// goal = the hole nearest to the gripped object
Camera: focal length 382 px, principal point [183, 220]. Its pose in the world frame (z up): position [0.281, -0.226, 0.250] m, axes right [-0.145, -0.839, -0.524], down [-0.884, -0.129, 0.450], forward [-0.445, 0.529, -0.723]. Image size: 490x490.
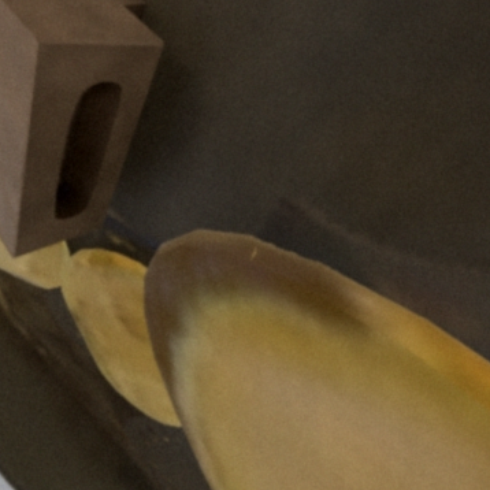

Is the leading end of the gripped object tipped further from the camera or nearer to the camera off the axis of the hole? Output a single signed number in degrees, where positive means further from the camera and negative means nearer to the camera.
+1
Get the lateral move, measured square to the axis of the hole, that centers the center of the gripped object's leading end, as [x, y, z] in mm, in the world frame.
[-4.1, 1.8, -3.4]
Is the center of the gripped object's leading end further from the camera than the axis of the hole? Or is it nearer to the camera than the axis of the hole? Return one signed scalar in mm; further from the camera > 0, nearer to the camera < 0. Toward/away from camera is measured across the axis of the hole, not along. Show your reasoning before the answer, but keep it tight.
Leading end at [159, 254], hole at [83, 160]
Gap along the axis ≈ 33.5 mm
Pushed straight in, it lands at [74, 149]
Its miss has a component of 14.9 px nearer to the camera
Scale that way ≈ 2.67 px/mm
Offset = 14.9 / 2.67 = 5.6 mm
So: -5.6
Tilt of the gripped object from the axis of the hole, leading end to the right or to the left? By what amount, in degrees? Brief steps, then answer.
Leading end at [159, 254]
30 mm back along its center line: [256, 385]
If it were straight, that would be at [261, 381]
The difference has a component of 6.4 px to the left
At about 5.82 px/mm, that's 6.4 / 5.82 = 1.1 mm
Its rear end leans asin(1.1 / 30) = 2° that way, so its leading end points to the right
So: right, 2 degrees
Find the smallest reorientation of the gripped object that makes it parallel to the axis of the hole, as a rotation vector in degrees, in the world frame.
[2, -1, 0]
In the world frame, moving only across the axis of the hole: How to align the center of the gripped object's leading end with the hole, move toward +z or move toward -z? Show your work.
Move to the right ≈ 0.1 mm, along [0.39, -0.51, -0.76]
Move further from the camera ≈ 5.6 mm, along [-0.74, 0.32, -0.60]
z: 0.1 × -0.76 + 5.6 × -0.6 = -3.4 mm
So: -z
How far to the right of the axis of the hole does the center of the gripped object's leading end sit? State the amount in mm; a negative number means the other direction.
-0.1
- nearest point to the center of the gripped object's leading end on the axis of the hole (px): [164, 261]
